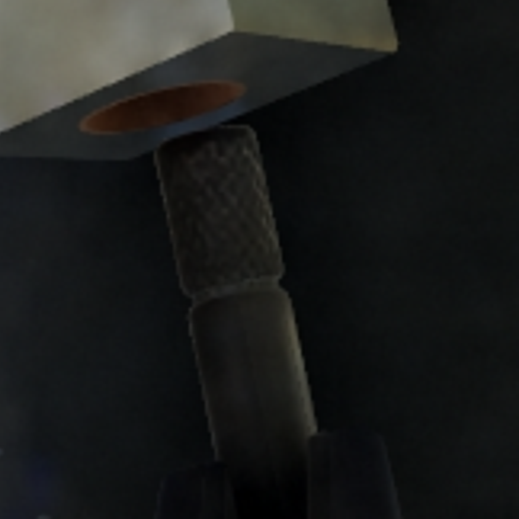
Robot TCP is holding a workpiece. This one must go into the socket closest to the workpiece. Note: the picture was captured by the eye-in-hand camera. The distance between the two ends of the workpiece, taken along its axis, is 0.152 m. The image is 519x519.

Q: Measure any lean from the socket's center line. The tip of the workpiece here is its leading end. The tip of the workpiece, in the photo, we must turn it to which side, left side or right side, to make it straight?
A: left

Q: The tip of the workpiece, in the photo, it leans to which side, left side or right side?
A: right

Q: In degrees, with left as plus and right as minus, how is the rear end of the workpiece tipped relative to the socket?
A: +2°

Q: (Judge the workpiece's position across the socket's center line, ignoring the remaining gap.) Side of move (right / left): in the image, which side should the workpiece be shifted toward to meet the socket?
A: Left

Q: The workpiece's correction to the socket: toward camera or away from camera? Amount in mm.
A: Toward camera, 8.3 mm.

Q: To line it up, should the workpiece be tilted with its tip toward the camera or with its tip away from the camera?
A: Tilt it 4° with its tip away from the camera.

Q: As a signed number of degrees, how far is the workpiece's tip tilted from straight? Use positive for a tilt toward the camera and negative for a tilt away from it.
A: +4°
